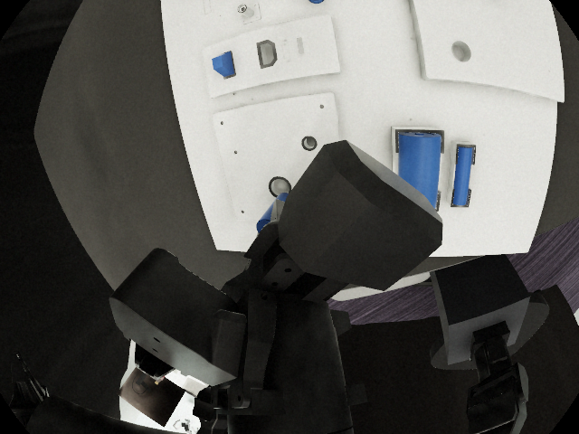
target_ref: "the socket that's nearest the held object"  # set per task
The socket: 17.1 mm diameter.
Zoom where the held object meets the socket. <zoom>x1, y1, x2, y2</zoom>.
<zoom>230, 160, 330, 260</zoom>
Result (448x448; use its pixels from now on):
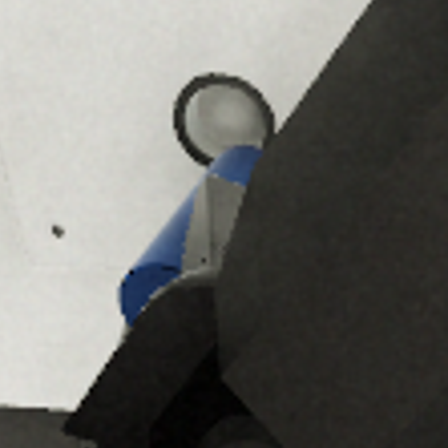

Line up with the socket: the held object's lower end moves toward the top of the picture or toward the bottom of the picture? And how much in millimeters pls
10.3 mm up

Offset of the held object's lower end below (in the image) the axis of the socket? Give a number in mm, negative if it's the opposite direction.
10.3

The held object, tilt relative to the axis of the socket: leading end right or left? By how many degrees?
0°

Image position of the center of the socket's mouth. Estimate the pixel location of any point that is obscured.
[224, 124]

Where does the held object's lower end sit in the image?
[248, 180]

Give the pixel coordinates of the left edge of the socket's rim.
[184, 120]

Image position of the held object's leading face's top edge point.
[248, 143]

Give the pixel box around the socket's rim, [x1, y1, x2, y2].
[184, 85, 265, 163]

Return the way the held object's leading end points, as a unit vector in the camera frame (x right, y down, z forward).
[0.27, -0.47, 0.84]

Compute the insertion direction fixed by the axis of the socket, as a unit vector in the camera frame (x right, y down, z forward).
[0.28, -0.47, 0.84]

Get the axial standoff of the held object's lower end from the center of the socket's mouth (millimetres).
3.0

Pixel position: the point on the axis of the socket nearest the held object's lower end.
[219, 130]

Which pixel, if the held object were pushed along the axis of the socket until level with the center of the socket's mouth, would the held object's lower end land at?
[253, 174]
